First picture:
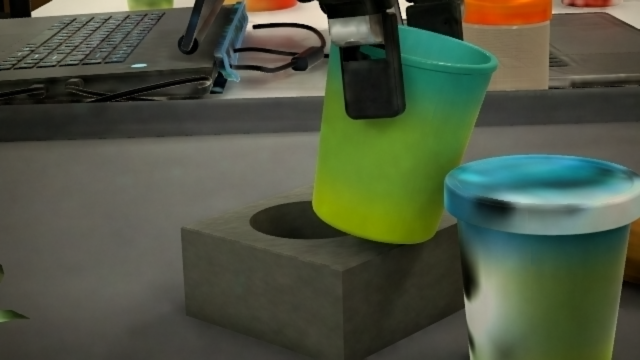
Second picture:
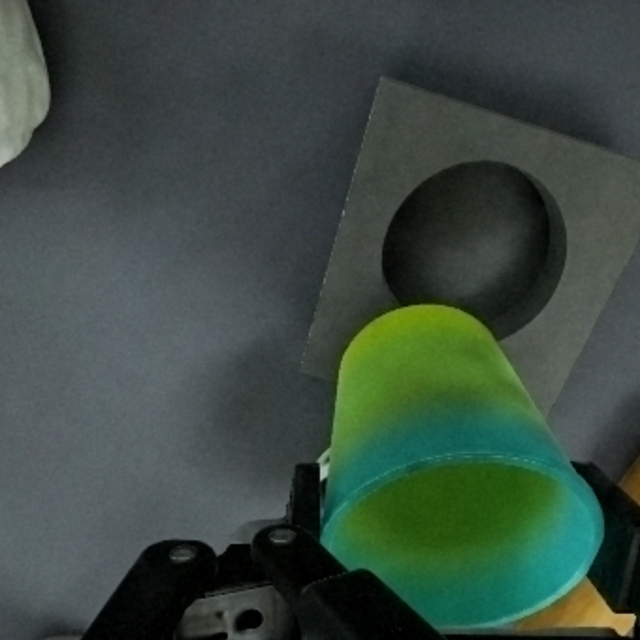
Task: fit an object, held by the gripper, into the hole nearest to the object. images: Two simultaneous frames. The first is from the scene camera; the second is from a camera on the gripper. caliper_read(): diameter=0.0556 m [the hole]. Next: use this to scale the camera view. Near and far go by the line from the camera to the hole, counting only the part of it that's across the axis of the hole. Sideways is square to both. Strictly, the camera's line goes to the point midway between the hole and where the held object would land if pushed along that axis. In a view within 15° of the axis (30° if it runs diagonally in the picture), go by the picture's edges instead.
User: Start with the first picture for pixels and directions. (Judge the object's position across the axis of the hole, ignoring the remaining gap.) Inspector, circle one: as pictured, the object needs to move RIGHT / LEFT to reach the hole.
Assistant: Left

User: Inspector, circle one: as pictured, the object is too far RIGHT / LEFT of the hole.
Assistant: Right

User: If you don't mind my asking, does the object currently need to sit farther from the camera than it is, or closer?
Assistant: farther

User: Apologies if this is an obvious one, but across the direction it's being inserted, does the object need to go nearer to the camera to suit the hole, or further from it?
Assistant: further

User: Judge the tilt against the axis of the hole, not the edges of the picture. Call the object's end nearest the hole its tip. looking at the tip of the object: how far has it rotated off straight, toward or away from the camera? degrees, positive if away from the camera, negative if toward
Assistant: +2°

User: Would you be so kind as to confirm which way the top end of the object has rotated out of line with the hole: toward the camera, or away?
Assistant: Toward

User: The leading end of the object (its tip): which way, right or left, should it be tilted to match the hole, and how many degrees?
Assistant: Right, 13°

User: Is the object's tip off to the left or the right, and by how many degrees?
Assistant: The left, 13°

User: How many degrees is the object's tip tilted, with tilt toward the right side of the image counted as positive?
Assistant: -13°
